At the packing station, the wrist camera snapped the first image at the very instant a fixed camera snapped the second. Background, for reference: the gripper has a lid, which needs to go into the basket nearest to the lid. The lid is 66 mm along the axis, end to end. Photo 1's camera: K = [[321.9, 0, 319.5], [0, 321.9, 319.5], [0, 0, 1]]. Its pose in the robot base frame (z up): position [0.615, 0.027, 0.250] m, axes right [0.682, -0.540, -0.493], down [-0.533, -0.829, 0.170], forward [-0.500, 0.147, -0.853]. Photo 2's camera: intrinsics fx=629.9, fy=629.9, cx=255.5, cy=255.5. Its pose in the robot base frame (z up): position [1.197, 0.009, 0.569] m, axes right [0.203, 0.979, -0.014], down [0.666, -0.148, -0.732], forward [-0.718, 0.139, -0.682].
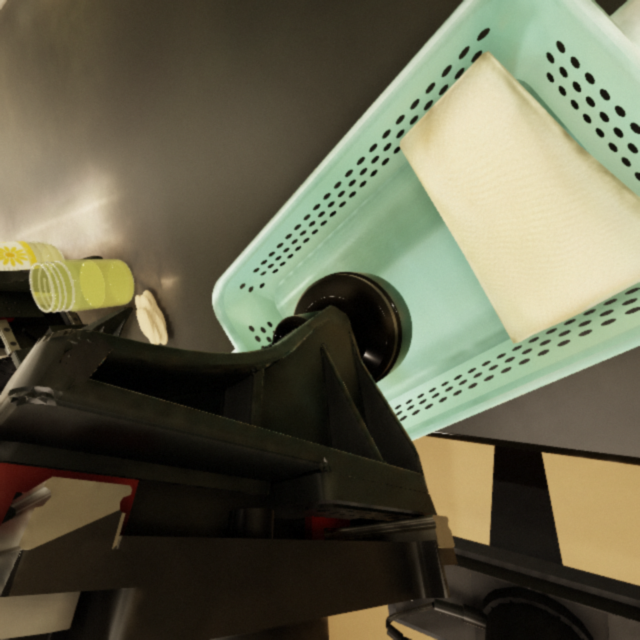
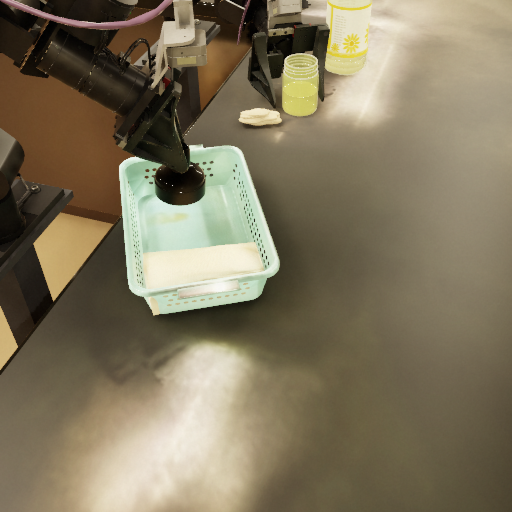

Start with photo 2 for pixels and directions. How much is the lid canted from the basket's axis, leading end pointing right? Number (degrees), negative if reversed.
-4.2
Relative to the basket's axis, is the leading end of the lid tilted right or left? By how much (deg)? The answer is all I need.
Left, 4.2°
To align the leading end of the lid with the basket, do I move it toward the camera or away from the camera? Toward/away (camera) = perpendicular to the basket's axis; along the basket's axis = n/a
Toward
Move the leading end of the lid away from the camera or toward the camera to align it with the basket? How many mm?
Toward, 25.9 mm
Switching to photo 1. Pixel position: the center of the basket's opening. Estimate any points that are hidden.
(388, 285)
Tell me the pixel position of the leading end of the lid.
(358, 327)
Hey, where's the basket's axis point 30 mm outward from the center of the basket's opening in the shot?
(371, 289)
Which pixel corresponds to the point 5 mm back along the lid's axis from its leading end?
(354, 328)
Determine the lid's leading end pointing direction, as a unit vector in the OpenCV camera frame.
[0.52, -0.10, 0.85]
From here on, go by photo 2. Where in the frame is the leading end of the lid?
(180, 190)
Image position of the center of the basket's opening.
(192, 208)
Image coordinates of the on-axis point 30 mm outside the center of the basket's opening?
(190, 190)
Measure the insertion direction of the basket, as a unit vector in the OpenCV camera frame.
[0.01, 0.73, 0.68]
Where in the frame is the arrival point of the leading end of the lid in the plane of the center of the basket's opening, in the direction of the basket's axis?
(181, 197)
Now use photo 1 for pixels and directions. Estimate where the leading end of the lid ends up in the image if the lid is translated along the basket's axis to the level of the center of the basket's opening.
(365, 323)
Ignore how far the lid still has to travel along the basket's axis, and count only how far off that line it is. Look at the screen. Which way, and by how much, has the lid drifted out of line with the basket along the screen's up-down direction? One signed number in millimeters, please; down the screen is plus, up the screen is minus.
+17.1 mm
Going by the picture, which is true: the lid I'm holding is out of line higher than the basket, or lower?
lower
